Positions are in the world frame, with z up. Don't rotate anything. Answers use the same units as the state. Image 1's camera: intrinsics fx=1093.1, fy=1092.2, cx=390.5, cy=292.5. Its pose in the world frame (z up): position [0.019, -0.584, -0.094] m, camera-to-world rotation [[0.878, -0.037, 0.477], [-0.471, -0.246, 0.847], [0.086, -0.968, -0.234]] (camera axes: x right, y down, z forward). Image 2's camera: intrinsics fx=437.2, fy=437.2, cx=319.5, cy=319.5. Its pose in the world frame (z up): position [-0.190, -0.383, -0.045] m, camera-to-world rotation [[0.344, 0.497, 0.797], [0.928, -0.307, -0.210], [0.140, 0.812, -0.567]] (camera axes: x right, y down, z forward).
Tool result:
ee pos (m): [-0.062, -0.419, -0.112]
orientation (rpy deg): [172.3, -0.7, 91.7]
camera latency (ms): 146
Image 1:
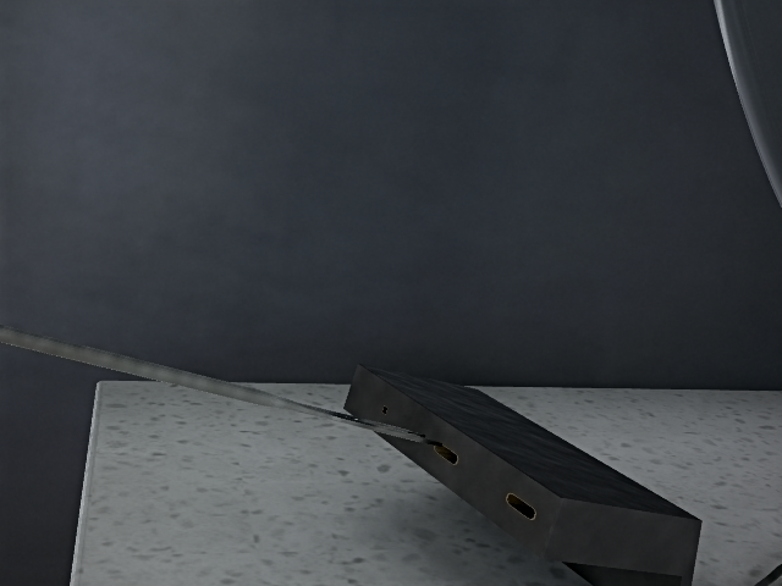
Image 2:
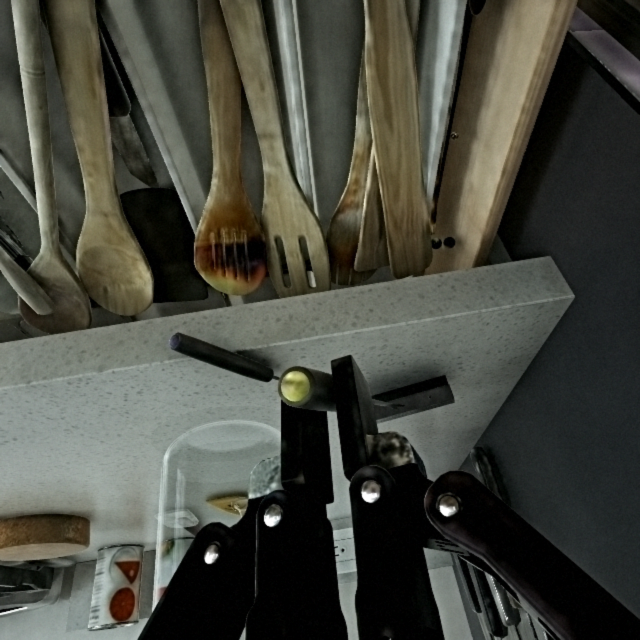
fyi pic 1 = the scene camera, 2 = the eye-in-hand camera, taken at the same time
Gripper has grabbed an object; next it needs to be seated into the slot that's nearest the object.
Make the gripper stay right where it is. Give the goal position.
[-0.062, -0.419, -0.112]

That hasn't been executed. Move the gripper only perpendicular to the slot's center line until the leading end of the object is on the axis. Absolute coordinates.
[-0.062, -0.421, -0.113]

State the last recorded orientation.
[172.3, -0.7, 91.7]
